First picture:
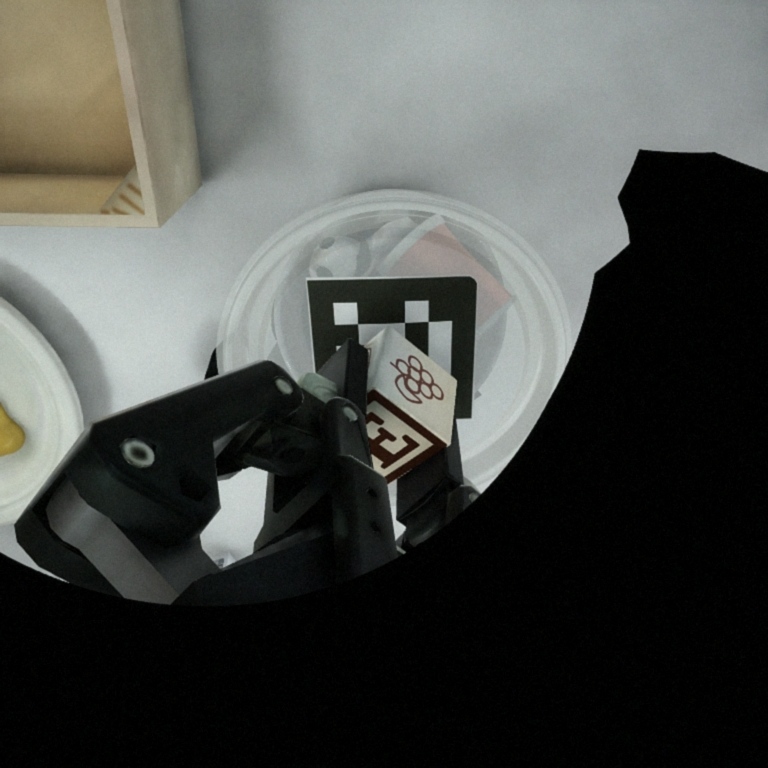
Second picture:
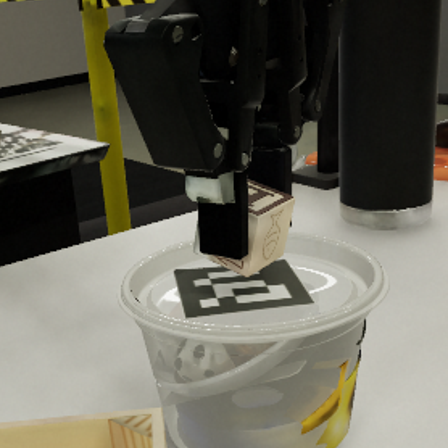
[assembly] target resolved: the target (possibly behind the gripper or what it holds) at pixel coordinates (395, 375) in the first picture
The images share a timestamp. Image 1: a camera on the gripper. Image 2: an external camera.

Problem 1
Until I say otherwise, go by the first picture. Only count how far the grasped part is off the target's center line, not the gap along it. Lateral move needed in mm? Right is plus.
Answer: 1 mm

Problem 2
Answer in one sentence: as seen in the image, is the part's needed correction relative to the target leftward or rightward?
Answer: Its needed correction is rightward.

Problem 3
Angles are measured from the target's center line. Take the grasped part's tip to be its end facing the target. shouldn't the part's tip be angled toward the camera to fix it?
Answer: no

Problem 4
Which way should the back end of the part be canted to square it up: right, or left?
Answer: It should be canted right.

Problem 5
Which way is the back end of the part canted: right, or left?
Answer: It's canted left.

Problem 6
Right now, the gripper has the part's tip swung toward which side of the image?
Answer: Right

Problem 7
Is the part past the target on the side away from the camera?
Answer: No

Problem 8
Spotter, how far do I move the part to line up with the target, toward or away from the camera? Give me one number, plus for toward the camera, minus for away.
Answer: -5 mm

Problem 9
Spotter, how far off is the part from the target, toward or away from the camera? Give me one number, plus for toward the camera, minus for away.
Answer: +5 mm
